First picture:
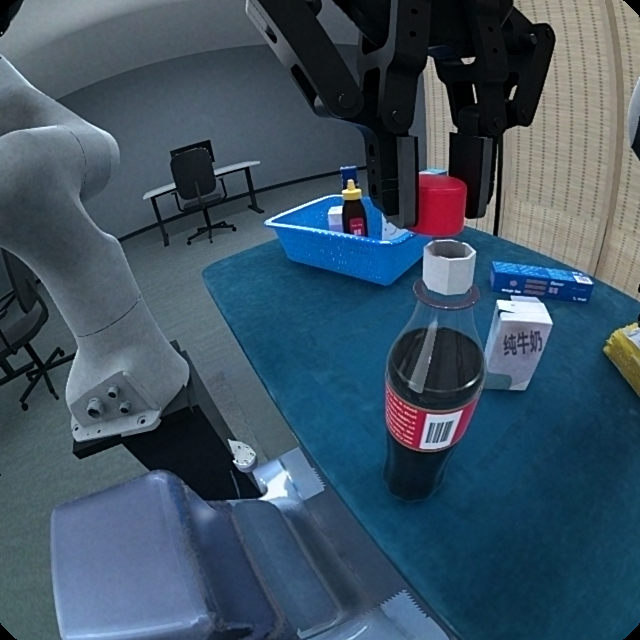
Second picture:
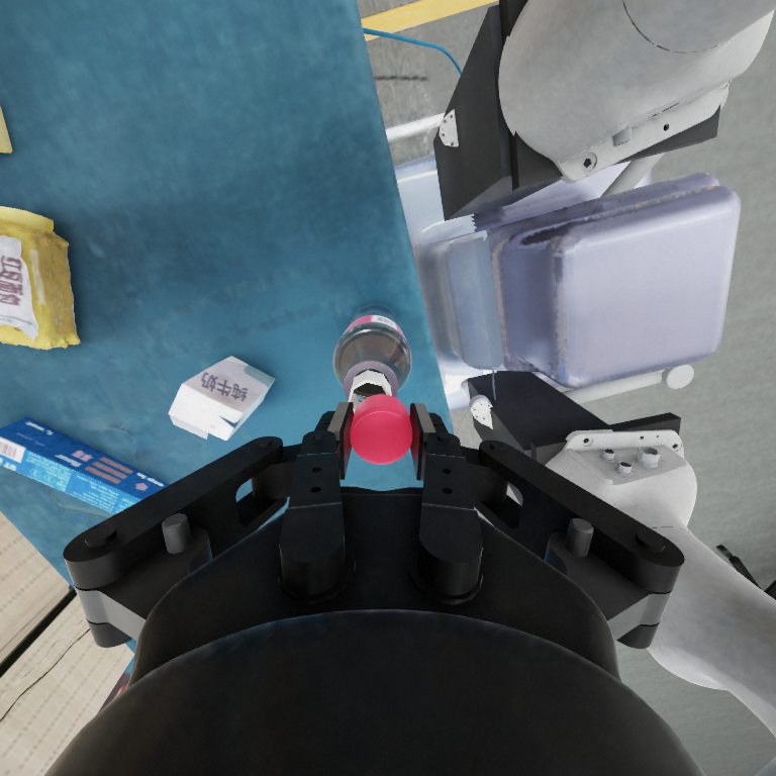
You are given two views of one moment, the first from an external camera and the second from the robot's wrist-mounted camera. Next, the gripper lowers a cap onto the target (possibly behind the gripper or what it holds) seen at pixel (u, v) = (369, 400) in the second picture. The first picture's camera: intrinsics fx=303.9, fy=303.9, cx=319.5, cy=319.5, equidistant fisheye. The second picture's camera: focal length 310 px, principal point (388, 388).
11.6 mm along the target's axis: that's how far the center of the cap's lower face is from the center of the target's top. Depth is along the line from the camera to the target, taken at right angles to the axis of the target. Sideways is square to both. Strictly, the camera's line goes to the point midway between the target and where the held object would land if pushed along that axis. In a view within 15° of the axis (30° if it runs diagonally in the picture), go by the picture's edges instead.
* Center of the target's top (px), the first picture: (449, 249)
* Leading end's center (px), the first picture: (431, 222)
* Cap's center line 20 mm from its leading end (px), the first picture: (432, 180)
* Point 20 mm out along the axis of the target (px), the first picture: (451, 207)
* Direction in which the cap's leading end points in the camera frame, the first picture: [0.12, 0.77, 0.63]
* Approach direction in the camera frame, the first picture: [0.14, 0.80, 0.58]
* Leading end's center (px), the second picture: (381, 421)
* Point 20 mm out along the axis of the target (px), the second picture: (368, 416)
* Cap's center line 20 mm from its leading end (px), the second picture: (381, 437)
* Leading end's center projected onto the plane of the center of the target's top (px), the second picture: (381, 411)
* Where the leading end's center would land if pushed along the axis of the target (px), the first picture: (430, 246)
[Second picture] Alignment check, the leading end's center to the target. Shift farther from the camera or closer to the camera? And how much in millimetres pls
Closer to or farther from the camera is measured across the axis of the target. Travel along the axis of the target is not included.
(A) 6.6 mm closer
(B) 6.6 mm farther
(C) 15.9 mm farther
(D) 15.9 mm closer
A
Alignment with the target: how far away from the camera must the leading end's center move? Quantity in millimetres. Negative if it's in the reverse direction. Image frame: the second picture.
-6.6
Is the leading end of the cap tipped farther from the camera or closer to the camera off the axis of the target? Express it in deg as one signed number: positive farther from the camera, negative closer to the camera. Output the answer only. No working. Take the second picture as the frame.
4
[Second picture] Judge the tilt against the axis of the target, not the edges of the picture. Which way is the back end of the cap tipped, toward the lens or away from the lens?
Toward the lens
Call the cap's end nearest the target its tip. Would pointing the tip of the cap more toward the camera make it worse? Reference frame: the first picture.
No
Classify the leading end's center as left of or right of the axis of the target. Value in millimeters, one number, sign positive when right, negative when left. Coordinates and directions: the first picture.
-9.3
